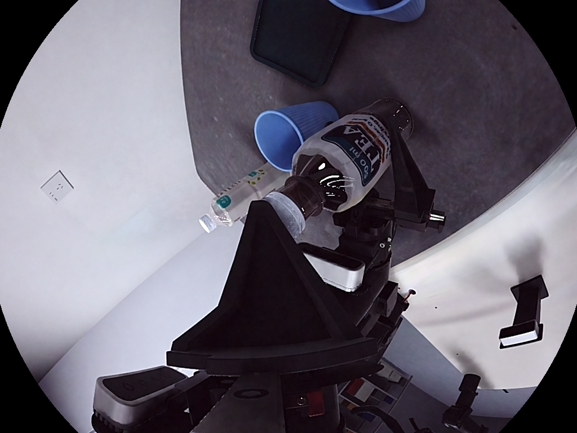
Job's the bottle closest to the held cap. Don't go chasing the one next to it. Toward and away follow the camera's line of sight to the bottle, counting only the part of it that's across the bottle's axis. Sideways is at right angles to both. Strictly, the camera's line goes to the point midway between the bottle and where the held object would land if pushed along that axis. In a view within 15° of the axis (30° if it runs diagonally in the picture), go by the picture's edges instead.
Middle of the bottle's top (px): (289, 209)
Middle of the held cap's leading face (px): (286, 211)
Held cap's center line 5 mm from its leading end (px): (280, 216)
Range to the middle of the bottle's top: 12.8 cm
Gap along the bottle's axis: 3 mm
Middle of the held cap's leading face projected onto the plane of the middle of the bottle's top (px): (289, 209)
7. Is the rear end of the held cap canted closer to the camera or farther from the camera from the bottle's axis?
Farther
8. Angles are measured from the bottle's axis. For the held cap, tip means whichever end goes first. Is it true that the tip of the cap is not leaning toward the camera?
No
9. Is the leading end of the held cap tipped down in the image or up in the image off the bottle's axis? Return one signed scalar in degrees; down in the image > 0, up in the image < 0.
-1
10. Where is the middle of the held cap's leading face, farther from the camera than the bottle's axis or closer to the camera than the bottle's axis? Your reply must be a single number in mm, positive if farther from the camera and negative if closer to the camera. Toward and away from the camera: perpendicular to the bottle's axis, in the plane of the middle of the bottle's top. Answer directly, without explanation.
0
